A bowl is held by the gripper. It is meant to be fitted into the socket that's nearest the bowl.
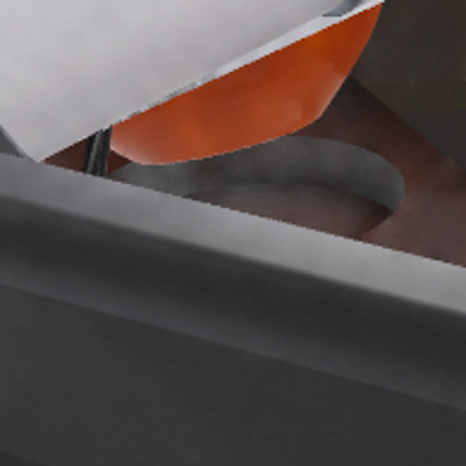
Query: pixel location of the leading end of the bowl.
[228, 138]
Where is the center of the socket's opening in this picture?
[241, 198]
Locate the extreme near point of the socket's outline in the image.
[247, 263]
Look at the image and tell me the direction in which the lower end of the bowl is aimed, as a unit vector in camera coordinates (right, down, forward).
[0.25, 0.95, 0.17]
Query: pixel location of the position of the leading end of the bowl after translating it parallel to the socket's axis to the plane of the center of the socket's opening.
[232, 182]
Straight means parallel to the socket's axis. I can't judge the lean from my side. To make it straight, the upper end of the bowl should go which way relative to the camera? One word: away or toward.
toward
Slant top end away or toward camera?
toward
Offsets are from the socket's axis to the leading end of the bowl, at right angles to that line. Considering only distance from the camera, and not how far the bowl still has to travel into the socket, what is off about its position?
It is too far from the camera
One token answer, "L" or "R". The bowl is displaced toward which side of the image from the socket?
L
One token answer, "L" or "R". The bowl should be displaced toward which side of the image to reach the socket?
R
